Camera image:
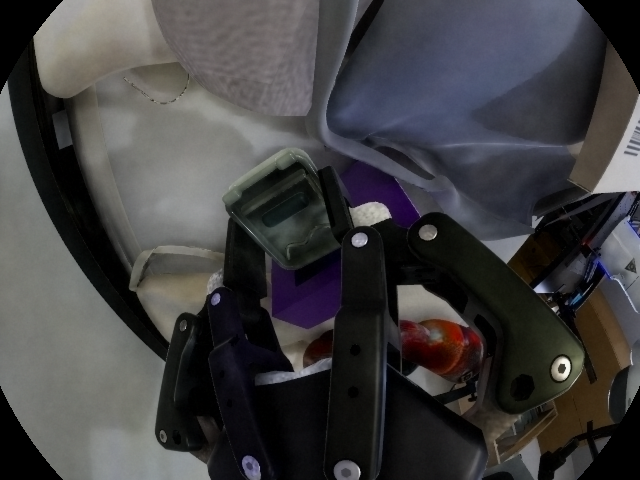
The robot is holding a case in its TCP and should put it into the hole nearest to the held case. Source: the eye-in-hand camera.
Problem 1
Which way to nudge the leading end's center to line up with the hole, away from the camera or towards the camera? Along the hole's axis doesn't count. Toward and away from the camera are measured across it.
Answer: towards
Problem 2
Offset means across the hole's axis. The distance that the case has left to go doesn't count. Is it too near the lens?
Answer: No
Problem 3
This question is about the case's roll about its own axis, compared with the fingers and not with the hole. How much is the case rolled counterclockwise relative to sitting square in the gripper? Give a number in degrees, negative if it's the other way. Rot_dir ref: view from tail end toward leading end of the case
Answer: 6
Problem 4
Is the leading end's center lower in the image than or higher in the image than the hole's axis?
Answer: higher
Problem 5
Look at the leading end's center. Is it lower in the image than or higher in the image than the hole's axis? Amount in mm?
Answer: 3.5 mm higher
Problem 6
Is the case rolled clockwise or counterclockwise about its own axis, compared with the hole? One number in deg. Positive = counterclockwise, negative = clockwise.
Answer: 6
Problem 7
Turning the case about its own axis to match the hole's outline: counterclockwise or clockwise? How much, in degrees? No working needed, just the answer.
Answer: 6° clockwise
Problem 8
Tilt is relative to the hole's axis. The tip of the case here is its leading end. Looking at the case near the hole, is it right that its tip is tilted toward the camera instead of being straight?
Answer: No
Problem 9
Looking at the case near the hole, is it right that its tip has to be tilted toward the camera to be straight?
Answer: Yes
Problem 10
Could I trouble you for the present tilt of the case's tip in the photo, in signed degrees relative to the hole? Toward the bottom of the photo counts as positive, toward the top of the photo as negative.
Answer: +13°
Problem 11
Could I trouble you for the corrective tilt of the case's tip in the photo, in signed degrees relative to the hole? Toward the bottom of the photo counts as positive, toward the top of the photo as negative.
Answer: -13°
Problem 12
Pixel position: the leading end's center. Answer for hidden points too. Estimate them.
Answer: [321, 251]
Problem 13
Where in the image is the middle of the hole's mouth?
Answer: [323, 260]
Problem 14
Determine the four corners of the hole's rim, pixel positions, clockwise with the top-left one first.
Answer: [294, 270], [353, 230], [359, 247], [295, 287]
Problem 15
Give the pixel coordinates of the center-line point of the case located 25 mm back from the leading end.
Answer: [296, 219]
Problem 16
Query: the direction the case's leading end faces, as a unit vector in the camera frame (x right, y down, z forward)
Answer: [0.48, 0.63, 0.61]
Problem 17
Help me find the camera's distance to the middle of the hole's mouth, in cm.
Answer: 13.1 cm
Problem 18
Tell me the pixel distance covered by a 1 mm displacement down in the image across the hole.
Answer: 1.9
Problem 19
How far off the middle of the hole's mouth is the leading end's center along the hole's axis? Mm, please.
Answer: 3.2 mm
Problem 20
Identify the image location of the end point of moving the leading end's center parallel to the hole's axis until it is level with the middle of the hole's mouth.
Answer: [325, 253]
